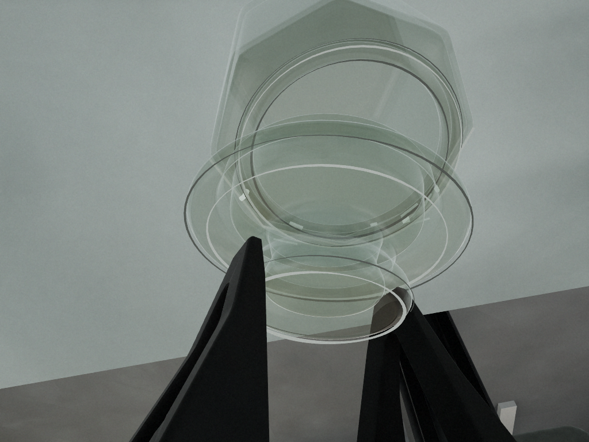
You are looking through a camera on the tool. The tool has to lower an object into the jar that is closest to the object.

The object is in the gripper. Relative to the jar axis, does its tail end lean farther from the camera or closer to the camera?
farther
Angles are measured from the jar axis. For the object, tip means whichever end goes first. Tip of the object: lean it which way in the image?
Left
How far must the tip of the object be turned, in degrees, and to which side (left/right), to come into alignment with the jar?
14 degrees, left
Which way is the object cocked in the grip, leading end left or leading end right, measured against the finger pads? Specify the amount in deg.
0 degrees
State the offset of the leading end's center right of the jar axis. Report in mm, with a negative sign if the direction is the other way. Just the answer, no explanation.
-12.2
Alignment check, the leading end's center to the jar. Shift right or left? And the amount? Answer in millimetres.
right, 12.2 mm
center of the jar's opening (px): x=349, y=160
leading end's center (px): x=326, y=191
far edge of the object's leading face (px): x=351, y=245
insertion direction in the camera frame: [-0.07, -0.59, 0.81]
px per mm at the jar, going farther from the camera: 2.1
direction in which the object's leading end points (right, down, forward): [0.08, -0.81, 0.58]
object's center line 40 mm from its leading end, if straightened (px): x=344, y=262
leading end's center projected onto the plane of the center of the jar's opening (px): x=319, y=163
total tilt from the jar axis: 20 degrees
